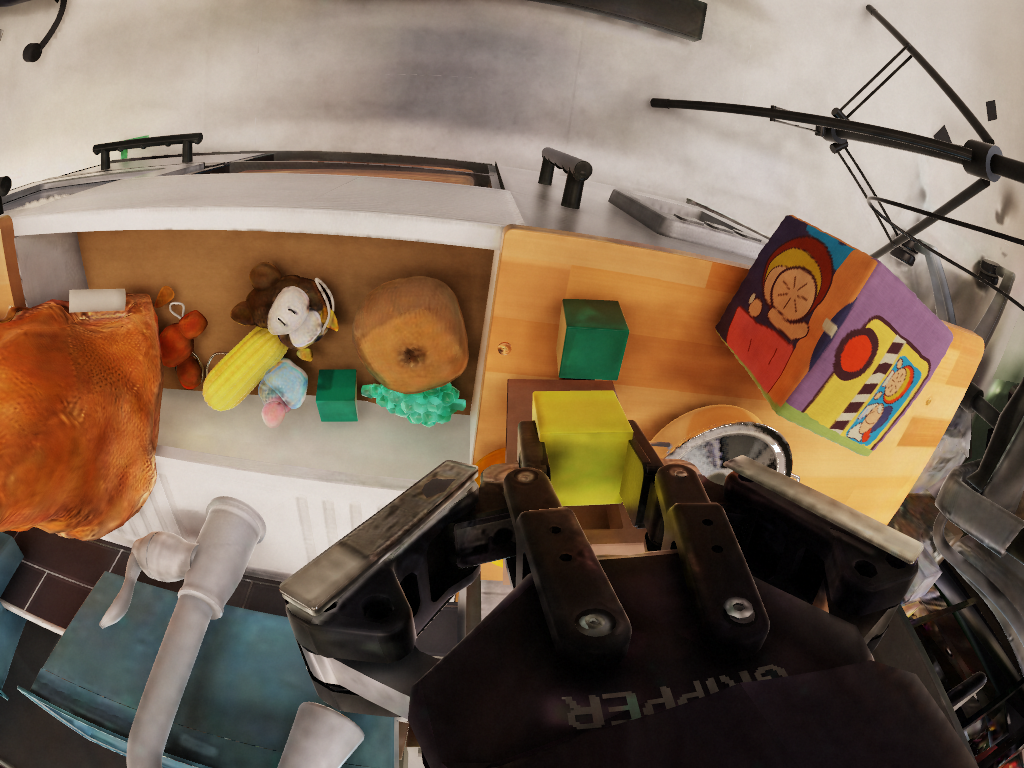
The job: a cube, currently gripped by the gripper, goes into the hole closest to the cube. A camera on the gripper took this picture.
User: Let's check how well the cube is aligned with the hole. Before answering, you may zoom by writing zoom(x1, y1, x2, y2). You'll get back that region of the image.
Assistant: zoom(470, 350, 670, 550)
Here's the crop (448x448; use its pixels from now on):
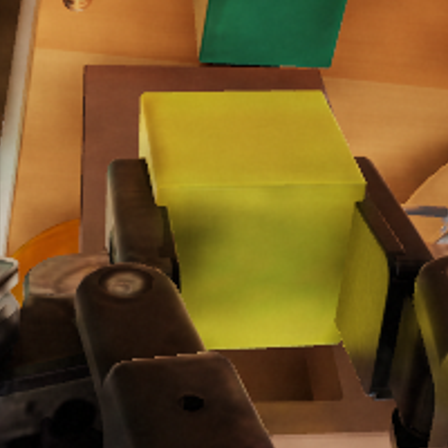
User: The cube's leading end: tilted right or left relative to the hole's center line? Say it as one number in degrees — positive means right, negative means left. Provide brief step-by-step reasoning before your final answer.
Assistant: Leading end at (233, 293)
20 mm back along its center line: (242, 188)
If it were straight, that would be at (245, 194)
The difference has a component of 2.8 px left
At about 6.57 px/mm, that's 2.8 / 6.57 = 0.4 mm
Its tail end leans asin(0.4 / 20) = 1° that way, so its leading end points right
Final answer: 1
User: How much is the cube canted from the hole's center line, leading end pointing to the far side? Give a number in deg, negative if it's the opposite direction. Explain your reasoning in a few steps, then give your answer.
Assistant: If it were straight, the cube would be seen about 49° from end-on
It's seen about 53° from end-on
Its tail end leans 53 - 49 = 4° to the far side, so its leading end points to the near side
Final answer: -4
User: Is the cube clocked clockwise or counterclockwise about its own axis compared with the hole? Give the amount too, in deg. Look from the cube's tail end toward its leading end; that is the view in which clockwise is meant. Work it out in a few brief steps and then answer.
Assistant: Across its leading end, its midline runs from (141, 295) to (322, 289)
Matched to the hole, that would run from (141, 293) to (322, 291)
So it's rolled about 2° counterclockwise
Final answer: 2° counterclockwise
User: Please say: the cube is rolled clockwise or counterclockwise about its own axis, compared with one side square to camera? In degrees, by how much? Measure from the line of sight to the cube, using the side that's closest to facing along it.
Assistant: 11° counterclockwise
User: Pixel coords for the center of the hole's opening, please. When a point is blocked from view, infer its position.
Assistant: (227, 328)
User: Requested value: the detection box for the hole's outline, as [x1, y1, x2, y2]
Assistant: [122, 263, 344, 402]
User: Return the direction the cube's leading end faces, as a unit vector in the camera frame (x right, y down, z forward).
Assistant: [-0.01, 0.90, 0.44]
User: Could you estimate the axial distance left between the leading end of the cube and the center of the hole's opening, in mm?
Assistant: 8.1
